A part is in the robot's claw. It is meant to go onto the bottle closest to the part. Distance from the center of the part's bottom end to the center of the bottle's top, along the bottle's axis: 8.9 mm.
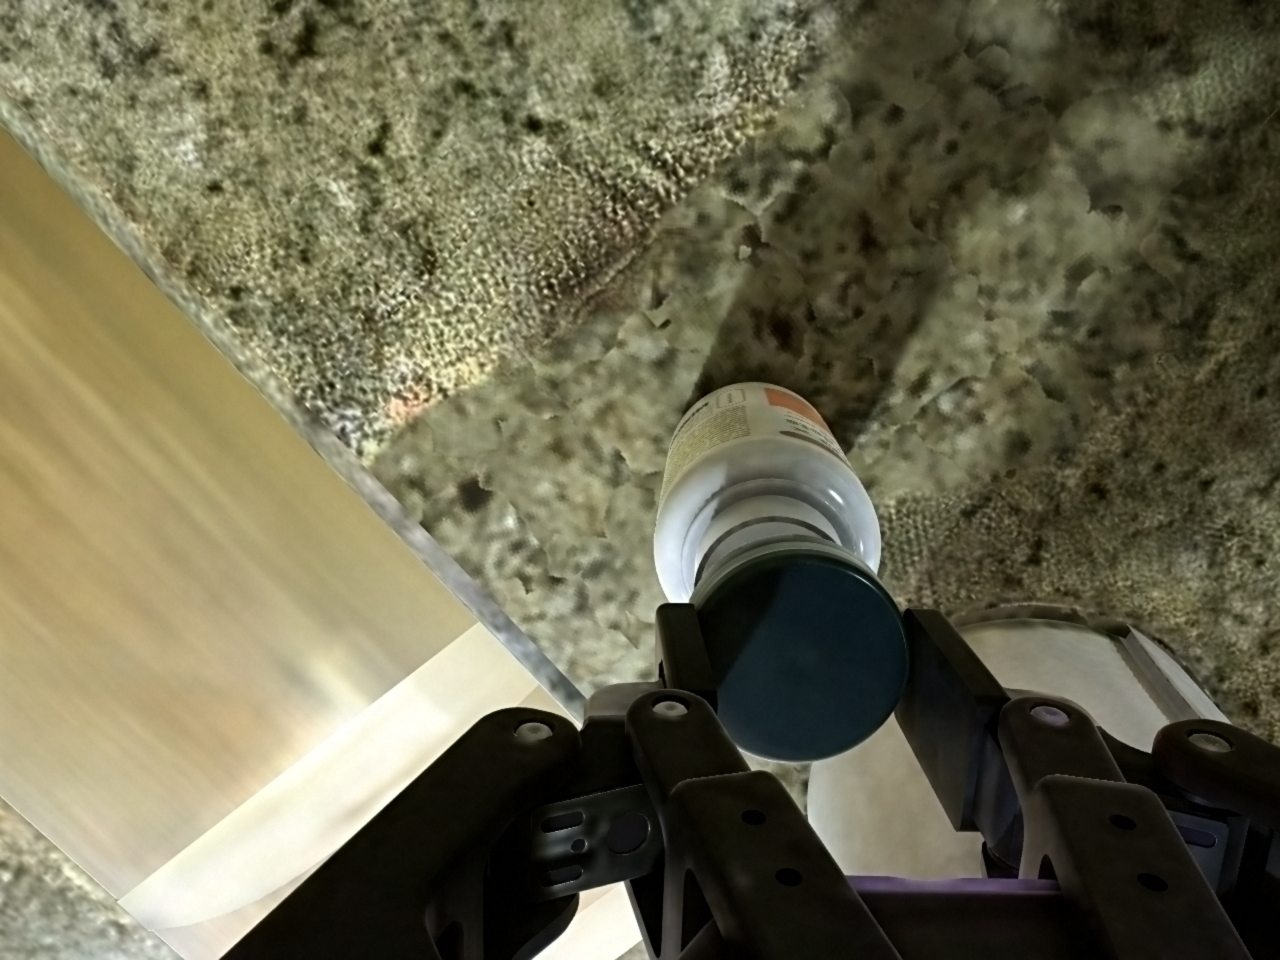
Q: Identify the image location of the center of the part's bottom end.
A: [787, 634]
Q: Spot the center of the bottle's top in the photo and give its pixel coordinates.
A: [773, 591]
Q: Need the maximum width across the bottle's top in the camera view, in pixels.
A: 162
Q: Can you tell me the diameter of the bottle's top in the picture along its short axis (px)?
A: 148
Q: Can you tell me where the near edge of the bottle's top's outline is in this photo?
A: [759, 516]
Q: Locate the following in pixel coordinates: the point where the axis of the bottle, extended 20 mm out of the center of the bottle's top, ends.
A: [781, 635]
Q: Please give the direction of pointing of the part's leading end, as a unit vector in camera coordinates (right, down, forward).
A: [0.01, -0.23, 0.97]
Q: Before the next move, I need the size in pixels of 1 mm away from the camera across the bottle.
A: 4.7
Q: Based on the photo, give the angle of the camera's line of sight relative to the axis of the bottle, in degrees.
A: 23.0
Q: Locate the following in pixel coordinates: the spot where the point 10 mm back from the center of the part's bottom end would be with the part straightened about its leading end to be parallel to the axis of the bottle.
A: [792, 658]
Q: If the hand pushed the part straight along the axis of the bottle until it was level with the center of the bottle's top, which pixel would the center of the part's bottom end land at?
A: [783, 615]
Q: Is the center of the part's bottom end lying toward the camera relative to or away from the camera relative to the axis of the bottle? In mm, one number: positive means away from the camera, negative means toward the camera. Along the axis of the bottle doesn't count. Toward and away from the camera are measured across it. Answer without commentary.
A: 5.3
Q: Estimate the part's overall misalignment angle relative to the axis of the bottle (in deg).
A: 4.2
